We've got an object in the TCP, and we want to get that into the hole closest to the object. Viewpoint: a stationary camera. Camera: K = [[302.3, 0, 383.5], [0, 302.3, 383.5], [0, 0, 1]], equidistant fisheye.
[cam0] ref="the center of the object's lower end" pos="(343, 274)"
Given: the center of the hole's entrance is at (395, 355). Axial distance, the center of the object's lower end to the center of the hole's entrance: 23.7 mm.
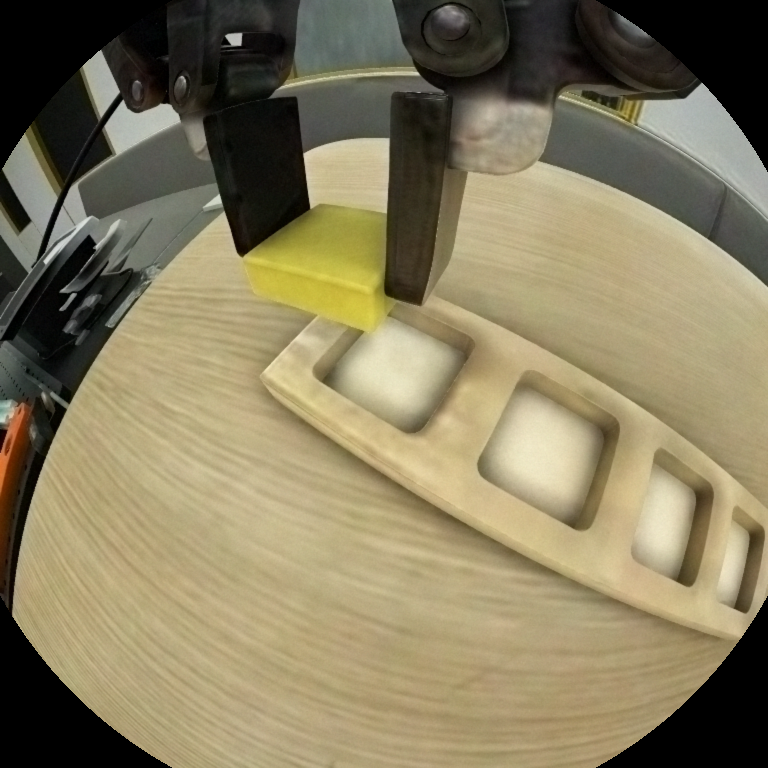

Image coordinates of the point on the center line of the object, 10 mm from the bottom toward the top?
(339, 237)
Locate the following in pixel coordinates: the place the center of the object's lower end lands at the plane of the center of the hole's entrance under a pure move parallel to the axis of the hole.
(355, 337)
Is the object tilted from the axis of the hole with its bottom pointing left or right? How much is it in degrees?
left, 3 degrees
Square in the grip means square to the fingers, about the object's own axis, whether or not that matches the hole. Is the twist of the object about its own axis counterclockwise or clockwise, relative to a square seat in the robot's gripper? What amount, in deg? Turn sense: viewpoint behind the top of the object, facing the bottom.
clockwise, 1 degree
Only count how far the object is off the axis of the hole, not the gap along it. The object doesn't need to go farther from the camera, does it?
No, it doesn't.
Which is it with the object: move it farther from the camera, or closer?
Move it closer to the camera, 8.3 mm.
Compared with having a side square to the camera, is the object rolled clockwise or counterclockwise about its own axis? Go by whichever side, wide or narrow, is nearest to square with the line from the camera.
clockwise
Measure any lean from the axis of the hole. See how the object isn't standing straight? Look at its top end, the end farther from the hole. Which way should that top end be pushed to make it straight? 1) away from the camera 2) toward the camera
2
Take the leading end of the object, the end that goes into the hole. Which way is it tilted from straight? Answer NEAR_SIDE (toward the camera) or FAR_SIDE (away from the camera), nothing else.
NEAR_SIDE
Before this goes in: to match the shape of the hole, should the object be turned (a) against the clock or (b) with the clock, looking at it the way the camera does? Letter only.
b
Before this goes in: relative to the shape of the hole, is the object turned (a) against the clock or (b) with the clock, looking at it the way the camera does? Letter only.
a
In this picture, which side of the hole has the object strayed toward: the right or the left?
It has strayed toward the left.
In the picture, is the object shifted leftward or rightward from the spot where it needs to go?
It's shifted leftward.
